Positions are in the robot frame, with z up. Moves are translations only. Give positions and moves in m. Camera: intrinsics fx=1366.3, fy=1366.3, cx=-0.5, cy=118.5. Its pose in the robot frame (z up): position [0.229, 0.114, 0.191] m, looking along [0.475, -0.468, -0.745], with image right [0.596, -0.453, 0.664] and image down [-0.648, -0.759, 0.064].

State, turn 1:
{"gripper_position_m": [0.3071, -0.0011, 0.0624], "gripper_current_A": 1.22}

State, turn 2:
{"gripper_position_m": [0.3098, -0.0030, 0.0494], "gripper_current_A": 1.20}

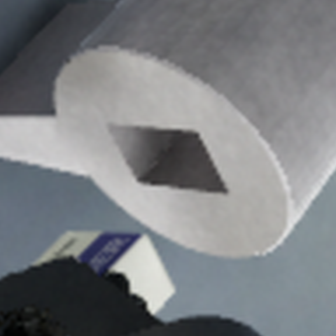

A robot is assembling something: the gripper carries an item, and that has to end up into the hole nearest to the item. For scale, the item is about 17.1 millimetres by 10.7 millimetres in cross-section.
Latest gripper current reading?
1.20 A
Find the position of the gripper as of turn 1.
[0.3071, -0.0011, 0.0624]
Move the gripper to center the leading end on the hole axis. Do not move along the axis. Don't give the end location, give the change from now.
[0.0000, 0.0023, -0.0039]
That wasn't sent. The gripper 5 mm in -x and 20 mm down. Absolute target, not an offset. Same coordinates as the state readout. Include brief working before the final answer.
Now at [0.3098, -0.0030, 0.0494]
Move by [-0.0050, 0.0000, -0.0200]
x: 0.3098 - 0.0050 = 0.3048
y: -0.0030 + 0.0000 = -0.0030
z: 0.0494 - 0.0200 = 0.0294
Final answer: [0.3048, -0.0030, 0.0294]
